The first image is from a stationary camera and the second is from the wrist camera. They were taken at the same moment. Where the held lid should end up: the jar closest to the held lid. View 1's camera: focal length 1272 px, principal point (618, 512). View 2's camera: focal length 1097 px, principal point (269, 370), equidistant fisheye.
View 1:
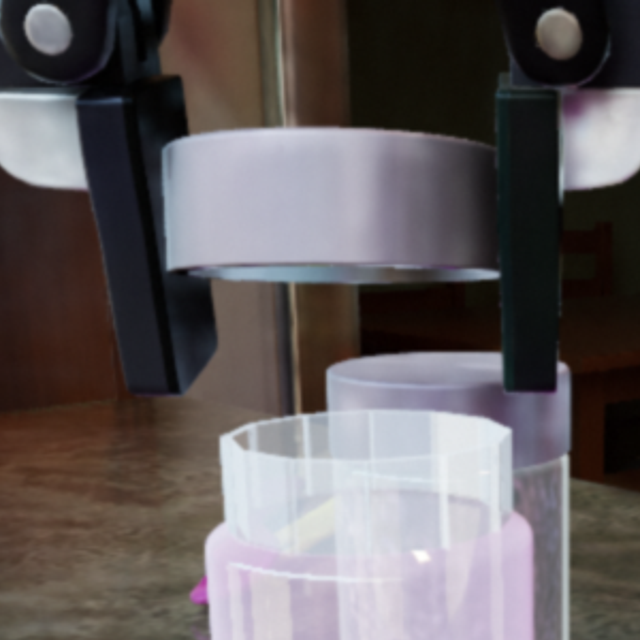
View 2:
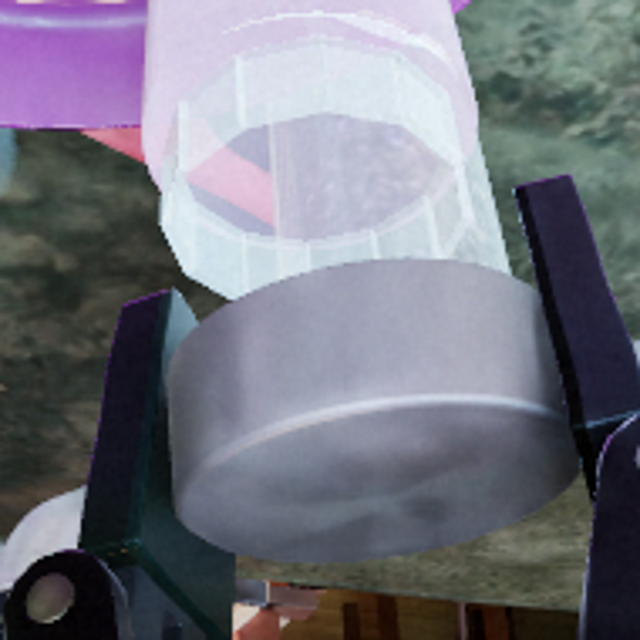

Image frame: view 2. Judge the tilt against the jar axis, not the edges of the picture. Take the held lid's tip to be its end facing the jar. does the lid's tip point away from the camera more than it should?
no

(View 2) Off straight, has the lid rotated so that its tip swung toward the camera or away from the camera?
Toward the camera

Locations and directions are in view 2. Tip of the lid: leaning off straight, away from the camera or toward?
Toward

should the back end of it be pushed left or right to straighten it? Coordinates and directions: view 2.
left

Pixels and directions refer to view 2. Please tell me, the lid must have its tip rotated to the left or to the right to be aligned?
To the right.

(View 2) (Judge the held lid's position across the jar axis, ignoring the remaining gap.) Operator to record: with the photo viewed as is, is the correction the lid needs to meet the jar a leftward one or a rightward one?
Leftward

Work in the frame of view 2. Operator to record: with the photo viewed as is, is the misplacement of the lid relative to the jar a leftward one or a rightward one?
Rightward

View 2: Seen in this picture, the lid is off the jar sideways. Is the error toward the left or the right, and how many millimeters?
Toward the right, 3.3 mm

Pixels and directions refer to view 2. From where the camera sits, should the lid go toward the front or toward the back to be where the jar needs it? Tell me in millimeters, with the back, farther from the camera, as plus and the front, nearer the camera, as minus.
-2.1 mm

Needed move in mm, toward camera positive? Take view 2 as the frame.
2.1 mm

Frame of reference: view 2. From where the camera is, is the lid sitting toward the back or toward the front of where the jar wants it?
back
